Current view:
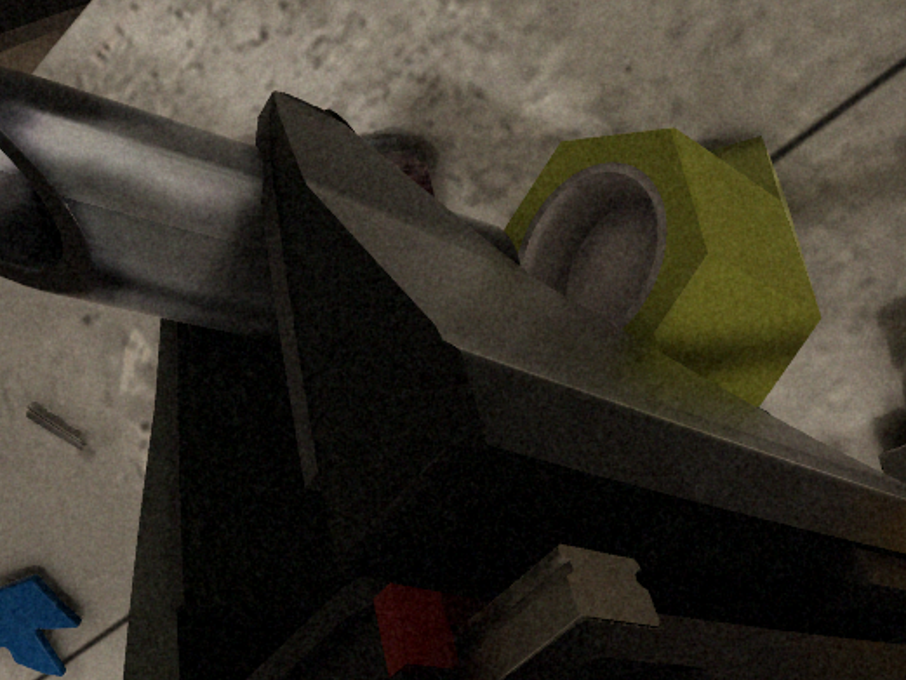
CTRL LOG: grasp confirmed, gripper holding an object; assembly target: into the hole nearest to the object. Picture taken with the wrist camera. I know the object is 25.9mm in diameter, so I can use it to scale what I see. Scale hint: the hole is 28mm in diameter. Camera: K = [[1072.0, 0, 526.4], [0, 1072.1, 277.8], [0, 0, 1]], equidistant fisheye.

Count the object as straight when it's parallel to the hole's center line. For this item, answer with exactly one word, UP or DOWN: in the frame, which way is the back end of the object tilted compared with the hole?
DOWN

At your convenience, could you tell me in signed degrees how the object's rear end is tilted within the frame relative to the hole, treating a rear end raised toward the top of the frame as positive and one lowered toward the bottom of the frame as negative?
-6°

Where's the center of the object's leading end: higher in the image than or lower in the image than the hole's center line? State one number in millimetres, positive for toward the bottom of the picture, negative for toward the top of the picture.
+14.1

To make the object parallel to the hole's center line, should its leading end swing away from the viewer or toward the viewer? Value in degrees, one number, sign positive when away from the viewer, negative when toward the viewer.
-2

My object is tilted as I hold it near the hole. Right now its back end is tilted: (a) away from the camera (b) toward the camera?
b

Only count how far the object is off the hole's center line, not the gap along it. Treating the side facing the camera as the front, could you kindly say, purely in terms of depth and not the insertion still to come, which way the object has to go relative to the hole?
Toward the front

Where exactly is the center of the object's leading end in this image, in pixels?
(466, 298)

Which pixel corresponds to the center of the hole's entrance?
(586, 255)

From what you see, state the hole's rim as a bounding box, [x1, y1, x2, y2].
[521, 172, 657, 342]

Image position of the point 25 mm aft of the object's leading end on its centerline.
(341, 266)

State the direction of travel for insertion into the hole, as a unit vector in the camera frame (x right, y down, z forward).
[0.69, 0.31, 0.65]

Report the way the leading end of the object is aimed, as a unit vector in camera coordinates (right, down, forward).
[0.71, 0.21, 0.68]

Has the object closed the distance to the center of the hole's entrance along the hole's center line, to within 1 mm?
No

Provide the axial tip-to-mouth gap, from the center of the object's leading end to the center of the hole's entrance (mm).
5.8

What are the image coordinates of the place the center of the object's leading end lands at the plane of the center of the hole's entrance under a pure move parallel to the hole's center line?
(492, 309)
